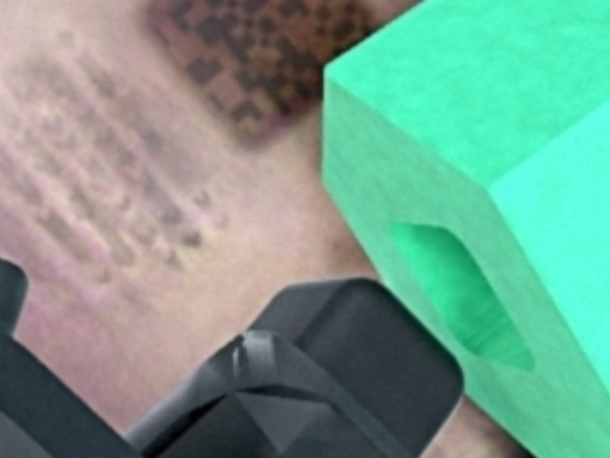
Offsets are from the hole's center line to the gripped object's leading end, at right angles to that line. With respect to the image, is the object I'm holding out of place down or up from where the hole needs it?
up
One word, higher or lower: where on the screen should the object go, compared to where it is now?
lower
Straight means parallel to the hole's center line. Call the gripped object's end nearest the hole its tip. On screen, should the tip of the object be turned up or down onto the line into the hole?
down
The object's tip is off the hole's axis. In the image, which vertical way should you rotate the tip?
Down
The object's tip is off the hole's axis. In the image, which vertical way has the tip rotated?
Up
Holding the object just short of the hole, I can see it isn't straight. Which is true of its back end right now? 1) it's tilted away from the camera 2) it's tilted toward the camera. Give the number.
2
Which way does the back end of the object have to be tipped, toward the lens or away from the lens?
Away from the lens
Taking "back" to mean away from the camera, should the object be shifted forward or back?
back
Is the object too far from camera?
No
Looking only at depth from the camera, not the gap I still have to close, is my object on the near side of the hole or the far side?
It's on the near side.
